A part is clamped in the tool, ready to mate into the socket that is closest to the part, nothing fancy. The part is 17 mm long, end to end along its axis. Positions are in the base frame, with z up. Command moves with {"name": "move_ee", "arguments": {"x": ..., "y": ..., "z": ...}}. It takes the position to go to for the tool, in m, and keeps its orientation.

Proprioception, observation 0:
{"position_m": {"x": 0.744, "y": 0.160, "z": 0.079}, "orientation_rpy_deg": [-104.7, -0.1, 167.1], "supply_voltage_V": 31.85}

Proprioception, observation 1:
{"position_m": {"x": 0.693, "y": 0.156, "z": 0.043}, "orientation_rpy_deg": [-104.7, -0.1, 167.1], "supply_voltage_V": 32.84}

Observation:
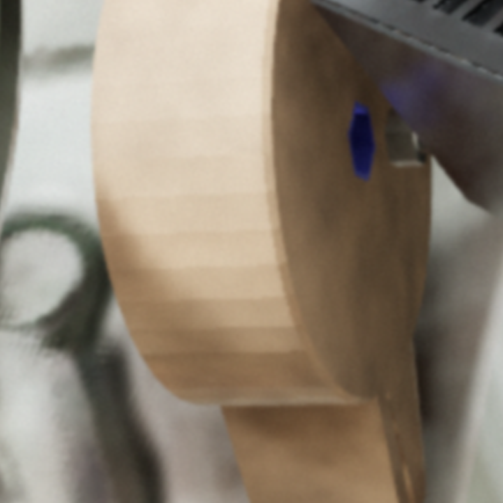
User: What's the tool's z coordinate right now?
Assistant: 0.043

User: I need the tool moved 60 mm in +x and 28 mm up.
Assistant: {"name": "move_ee", "arguments": {"x": 0.753, "y": 0.156, "z": 0.071}}

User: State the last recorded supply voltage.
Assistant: 32.84 V
